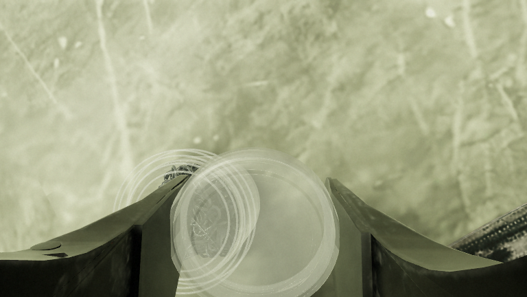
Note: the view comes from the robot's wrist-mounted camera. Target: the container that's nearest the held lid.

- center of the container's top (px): (179, 221)
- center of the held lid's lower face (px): (255, 224)
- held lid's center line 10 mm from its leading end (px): (253, 237)
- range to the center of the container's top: 14.9 cm
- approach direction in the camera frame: [0.12, 0.01, 0.99]
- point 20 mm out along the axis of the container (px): (159, 232)
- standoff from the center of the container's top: 10 mm
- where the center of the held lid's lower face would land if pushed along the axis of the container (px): (258, 219)
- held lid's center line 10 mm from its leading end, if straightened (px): (250, 230)
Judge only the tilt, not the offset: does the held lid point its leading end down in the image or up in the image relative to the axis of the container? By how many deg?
14° up
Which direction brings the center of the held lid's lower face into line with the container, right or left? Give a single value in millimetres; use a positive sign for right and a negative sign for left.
-33
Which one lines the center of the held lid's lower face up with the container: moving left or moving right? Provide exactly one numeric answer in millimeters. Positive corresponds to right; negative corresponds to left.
-33
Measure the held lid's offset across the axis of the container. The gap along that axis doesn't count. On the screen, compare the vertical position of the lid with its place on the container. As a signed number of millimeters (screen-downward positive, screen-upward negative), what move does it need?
+2 mm
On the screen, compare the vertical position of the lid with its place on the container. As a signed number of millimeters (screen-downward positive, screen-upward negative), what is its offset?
-2 mm
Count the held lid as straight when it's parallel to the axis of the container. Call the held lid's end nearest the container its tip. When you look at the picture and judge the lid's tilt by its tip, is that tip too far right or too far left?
The tip is too far left.
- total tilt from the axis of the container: 14°
